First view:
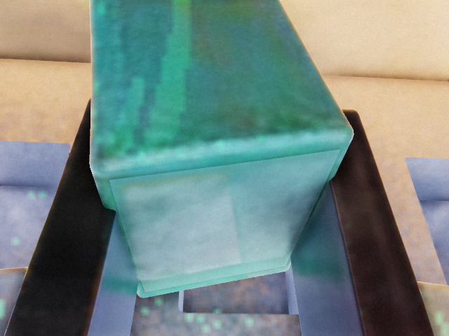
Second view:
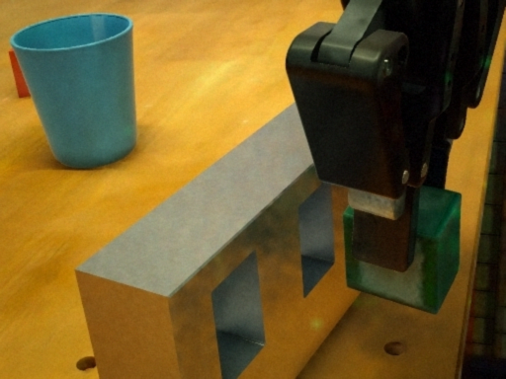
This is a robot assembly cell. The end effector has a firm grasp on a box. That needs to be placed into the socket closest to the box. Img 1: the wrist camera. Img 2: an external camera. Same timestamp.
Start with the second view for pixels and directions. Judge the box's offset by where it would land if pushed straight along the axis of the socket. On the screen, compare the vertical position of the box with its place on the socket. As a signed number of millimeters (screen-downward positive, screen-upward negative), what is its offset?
-6.1 mm
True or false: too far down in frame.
False
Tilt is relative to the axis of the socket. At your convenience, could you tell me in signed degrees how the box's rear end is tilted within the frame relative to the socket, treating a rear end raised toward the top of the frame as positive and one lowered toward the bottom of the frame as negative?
-3°
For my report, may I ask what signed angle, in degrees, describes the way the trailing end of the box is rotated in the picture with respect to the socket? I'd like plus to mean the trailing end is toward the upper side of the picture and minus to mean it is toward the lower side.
-3°
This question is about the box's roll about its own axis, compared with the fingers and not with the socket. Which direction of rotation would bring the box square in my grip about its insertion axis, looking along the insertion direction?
Clockwise
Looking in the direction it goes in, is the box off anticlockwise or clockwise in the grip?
anticlockwise
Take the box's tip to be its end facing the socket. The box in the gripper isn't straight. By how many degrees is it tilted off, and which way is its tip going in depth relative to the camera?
3°, tip toward the camera
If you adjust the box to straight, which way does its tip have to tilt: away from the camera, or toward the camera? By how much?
Away from the camera, 3 degrees
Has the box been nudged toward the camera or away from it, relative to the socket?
Away from it
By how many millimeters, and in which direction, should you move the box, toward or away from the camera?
9.5 mm toward the camera
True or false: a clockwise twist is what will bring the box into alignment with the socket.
True
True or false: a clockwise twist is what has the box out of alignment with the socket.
False
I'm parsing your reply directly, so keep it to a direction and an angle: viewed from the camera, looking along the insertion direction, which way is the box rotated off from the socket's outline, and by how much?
counterclockwise 12°
